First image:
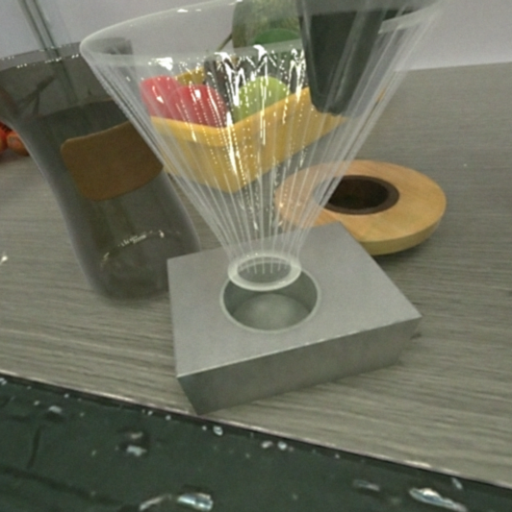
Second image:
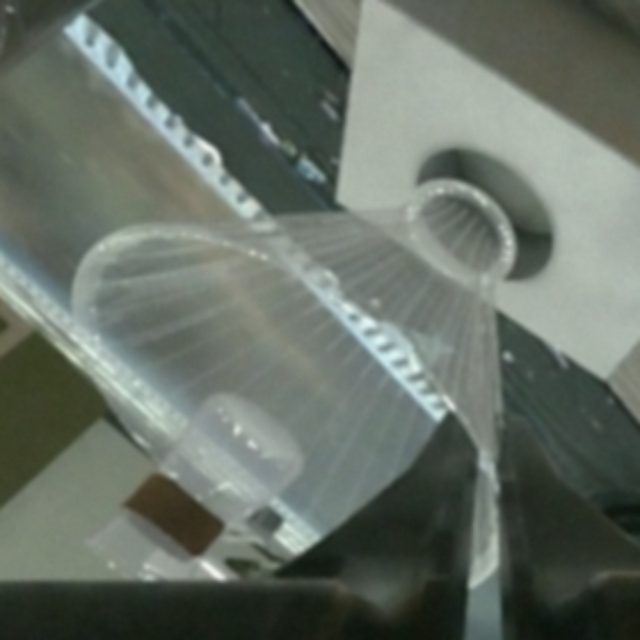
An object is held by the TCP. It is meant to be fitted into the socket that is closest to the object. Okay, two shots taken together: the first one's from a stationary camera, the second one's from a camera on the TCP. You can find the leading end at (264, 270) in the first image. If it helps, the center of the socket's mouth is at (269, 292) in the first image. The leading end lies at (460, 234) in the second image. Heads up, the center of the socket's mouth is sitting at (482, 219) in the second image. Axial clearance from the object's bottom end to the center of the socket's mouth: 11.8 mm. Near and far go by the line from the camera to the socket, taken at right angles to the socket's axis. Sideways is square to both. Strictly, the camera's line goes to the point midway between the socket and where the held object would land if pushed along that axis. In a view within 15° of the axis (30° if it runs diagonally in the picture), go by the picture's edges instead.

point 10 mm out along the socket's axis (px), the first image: (268, 277)
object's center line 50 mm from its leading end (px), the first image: (258, 151)
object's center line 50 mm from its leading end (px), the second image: (363, 347)
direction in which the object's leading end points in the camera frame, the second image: [0.39, -0.61, 0.69]
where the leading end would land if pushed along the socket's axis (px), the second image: (482, 209)
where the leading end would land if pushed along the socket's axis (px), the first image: (265, 288)
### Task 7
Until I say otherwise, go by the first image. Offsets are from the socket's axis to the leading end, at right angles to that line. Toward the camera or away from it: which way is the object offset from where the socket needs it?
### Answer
Away
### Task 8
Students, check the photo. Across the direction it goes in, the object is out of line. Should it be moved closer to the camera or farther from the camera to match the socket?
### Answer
Closer
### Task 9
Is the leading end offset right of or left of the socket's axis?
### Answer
left
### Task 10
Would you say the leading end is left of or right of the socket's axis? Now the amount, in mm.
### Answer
left, 2 mm
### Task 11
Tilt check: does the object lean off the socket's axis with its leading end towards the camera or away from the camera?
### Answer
towards
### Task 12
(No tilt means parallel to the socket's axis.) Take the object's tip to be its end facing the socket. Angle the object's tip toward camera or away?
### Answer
away
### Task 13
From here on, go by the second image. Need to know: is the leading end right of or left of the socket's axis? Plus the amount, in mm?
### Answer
left, 2 mm
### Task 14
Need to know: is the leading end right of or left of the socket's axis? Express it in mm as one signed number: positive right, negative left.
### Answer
-2
